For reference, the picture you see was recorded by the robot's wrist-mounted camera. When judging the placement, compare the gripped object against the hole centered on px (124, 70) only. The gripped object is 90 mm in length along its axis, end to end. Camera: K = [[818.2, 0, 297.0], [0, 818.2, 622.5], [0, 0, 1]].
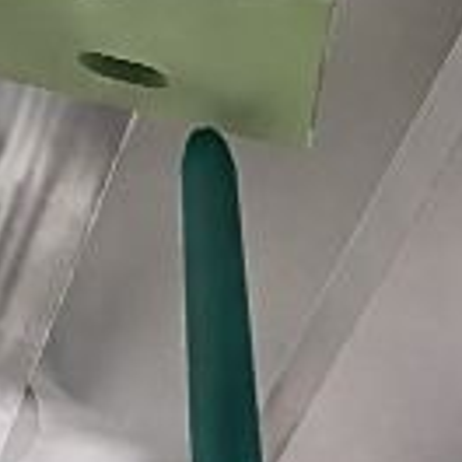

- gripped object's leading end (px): (205, 131)
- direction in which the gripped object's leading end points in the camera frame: [-0.05, -0.97, -0.24]
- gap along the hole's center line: 1.9 mm
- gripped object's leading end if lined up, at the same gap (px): (120, 95)
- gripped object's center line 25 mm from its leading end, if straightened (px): (160, 406)
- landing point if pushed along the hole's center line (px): (209, 108)

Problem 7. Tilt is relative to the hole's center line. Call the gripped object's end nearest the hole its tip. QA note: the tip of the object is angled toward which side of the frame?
Left
